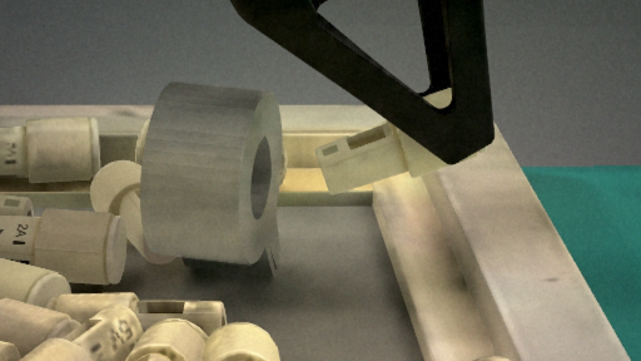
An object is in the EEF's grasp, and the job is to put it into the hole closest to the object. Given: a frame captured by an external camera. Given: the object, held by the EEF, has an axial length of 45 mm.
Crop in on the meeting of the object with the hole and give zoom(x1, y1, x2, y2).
zoom(250, 60, 490, 300)
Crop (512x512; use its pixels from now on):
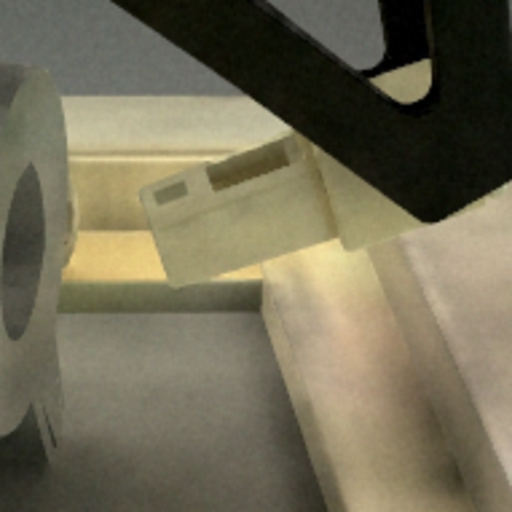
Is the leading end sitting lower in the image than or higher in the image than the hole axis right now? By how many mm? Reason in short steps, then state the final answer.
Leading end at (153, 240), hole at (23, 251)
Gap along the axis ≈ 14.0 mm
Pushed straight in, it lands at (47, 228)
Its miss has a component of 25.1 px up in the image
Scale that way ≈ 7.88 px/mm
Offset = 25.1 / 7.88 = 3.2 mm
=> higher, 3.2 mm
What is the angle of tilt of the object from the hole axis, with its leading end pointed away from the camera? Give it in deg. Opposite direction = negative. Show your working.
If it were straight, the object would be seen about 78° from end-on
It's seen about 90° from end-on
Its tail end leans 90 - 78 = 12° away from the camera, so its leading end points towards the camera
=> -12
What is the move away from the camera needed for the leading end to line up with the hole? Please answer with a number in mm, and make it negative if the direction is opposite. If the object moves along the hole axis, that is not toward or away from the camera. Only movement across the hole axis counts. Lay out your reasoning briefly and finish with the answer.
Leading end at (153, 240), hole at (23, 251)
Gap along the axis ≈ 14.0 mm
Pushed straight in, it lands at (47, 228)
Its miss has a component of 20.9 px away from the camera
Scale that way ≈ 1.8 px/mm
Offset = 20.9 / 1.8 = 11.6 mm
=> -11.6
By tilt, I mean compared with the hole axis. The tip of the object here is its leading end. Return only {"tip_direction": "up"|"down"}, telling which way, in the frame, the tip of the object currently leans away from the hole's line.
{"tip_direction": "down"}
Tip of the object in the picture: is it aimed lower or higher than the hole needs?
lower
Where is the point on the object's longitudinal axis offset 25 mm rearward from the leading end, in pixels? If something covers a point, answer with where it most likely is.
(338, 175)
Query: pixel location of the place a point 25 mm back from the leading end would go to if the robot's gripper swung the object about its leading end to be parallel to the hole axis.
(346, 260)
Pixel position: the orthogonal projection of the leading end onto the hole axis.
(132, 263)
